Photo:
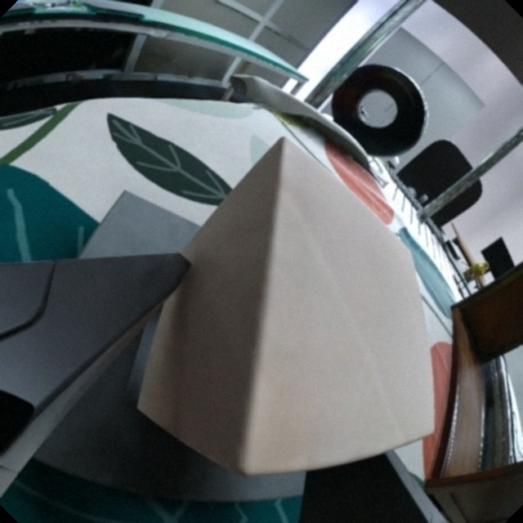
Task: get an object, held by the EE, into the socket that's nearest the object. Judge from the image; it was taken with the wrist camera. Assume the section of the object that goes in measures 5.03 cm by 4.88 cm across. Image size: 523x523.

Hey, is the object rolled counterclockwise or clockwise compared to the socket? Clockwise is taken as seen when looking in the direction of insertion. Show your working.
Across its leading end, its midline runs from [219, 427] to [243, 280]
Matched to the socket, that would run from [217, 427] to [245, 281]
So it's rolled about 2° counterclockwise
Answer: counterclockwise
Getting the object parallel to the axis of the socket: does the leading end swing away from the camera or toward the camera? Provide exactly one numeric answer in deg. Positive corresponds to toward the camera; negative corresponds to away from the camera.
0
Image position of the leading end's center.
[231, 348]
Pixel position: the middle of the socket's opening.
[209, 350]
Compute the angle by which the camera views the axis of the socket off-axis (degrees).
25°
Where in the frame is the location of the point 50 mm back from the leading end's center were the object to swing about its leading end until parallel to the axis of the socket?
[364, 274]
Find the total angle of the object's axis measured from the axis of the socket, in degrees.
7°
